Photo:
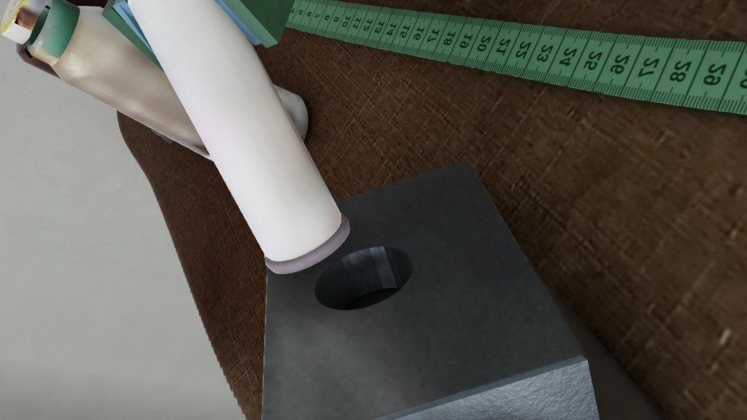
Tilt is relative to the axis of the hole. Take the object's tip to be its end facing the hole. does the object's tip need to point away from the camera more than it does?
yes
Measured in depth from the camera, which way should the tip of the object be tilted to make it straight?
Away from the camera
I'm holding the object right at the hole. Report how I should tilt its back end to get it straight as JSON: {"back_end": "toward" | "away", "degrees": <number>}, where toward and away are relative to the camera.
{"back_end": "toward", "degrees": 5}
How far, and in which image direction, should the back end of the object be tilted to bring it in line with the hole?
7° to the right
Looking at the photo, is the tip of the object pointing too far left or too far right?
It's pointing too far right.
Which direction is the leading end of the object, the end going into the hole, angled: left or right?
right
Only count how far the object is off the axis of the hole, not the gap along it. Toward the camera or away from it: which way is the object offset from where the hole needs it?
Away
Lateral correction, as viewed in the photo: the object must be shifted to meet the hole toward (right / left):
Right
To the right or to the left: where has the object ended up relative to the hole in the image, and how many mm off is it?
To the left, 10 mm
